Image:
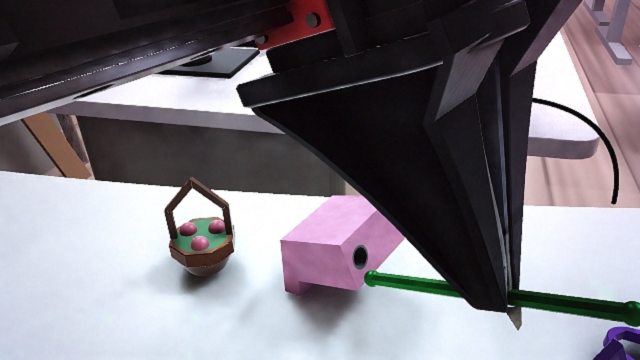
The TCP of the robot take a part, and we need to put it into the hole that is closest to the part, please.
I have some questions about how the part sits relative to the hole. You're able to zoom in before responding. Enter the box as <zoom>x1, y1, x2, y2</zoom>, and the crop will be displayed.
<zoom>340, 210, 460, 330</zoom>
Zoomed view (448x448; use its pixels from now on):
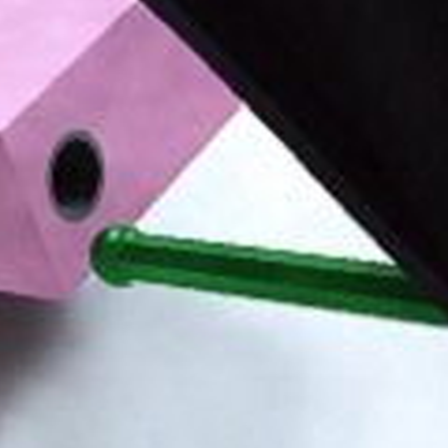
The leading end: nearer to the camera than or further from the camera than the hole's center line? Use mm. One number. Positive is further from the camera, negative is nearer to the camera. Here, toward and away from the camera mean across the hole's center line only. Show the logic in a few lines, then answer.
Leading end at x=96, y=252, hole at x=76, y=176
Gap along the axis ≈ 3.6 mm
Pushed straight in, it lands at x=63, y=248
Its miss has a component of 4.5 px nearer to the camera
Scale that way ≈ 7.38 px/mm
Offset = 4.5 / 7.38 = 0.6 mm
Answer: -0.6
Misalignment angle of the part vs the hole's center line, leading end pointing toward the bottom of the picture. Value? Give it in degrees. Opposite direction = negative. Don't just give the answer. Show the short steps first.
Leading end at x=96, y=252
20 mm back along its center line: x=292, y=279
If it were straight, that would be at x=295, y=280
The difference has a component of 1.3 px toward the top of the picture
At about 13.05 px/mm, that's 1.3 / 13.05 = 0.1 mm
Its tail end leans asin(0.1 / 20) = 0° that way
Answer: 0
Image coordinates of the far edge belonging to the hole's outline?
x=99, y=179
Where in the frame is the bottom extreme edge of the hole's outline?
x=72, y=213
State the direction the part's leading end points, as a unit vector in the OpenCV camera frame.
[-0.70, 0.03, 0.72]
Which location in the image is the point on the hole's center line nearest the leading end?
x=108, y=179
